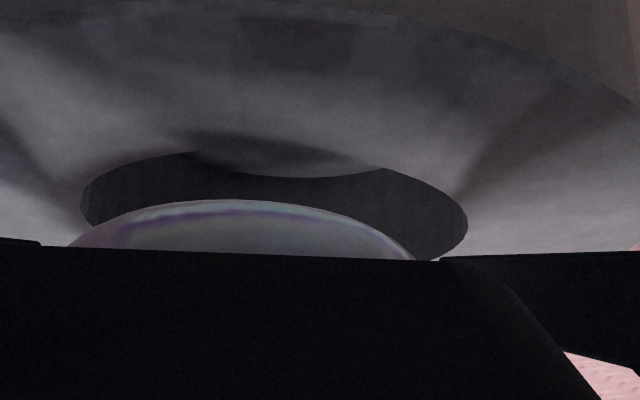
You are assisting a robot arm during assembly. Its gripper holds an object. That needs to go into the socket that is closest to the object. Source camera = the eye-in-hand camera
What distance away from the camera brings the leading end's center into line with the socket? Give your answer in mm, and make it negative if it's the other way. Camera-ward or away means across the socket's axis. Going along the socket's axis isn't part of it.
5.0

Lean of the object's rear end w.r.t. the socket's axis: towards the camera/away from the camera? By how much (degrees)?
Towards, 2°

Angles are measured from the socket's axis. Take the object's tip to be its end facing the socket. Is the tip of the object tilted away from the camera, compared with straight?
Yes

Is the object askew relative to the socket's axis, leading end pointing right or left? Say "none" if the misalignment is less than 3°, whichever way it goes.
none
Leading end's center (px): (245, 253)
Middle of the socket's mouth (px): (275, 229)
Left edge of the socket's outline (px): (83, 216)
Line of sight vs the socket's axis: 71°
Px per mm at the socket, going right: 5.4
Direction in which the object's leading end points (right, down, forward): [0.00, -0.92, 0.38]
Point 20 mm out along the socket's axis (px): (268, 337)
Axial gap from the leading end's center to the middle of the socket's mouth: 6.4 mm
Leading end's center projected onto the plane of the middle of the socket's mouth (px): (248, 218)
